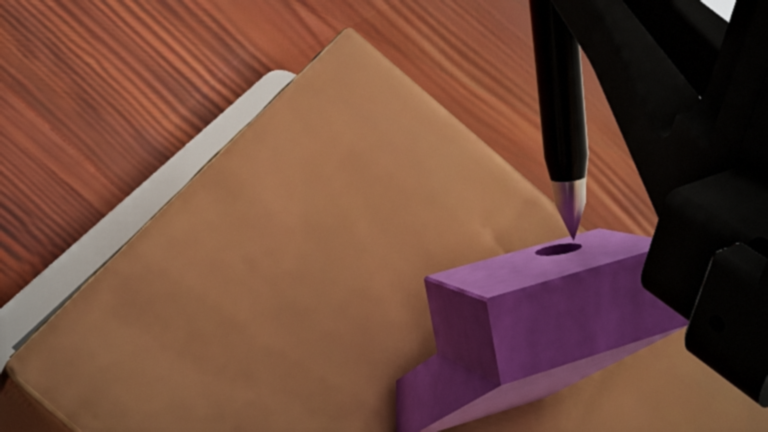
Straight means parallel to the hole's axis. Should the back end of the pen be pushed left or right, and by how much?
Left, 3.5°

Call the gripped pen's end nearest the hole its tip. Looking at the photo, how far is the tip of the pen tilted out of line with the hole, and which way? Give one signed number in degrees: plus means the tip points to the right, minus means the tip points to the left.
-3.5°

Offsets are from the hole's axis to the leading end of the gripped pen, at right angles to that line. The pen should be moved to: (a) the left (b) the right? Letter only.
a

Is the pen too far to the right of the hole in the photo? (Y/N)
Y

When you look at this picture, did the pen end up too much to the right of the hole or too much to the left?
right

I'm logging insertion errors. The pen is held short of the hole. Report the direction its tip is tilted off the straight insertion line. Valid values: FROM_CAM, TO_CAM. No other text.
FROM_CAM

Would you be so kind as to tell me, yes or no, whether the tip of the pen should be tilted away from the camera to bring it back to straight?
No

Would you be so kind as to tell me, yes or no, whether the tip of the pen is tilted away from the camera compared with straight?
Yes
